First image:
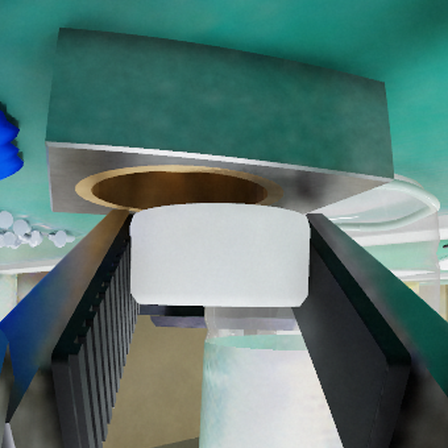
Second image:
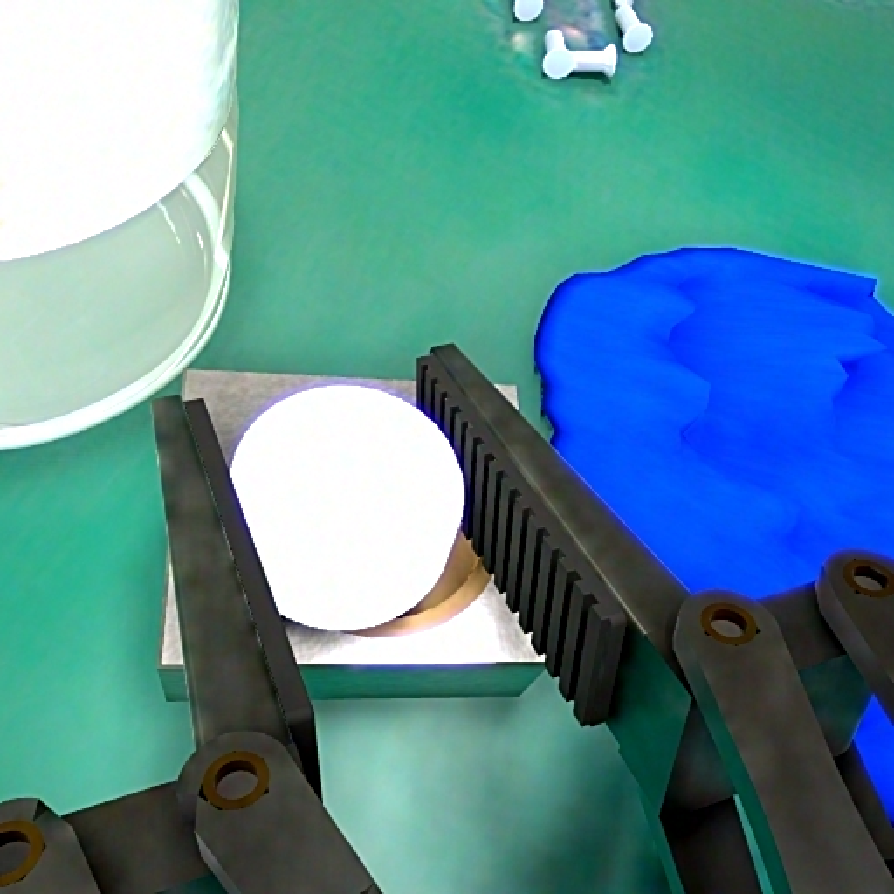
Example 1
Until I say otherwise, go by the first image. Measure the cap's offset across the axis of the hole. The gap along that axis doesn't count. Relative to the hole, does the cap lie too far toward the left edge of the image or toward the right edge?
It lies too far toward the right edge.

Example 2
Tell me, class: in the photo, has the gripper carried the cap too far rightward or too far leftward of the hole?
It has carried it too far rightward.

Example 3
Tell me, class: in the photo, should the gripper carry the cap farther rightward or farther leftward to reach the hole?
It should carry it farther leftward.

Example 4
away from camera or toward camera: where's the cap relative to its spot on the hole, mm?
toward camera, 2.6 mm
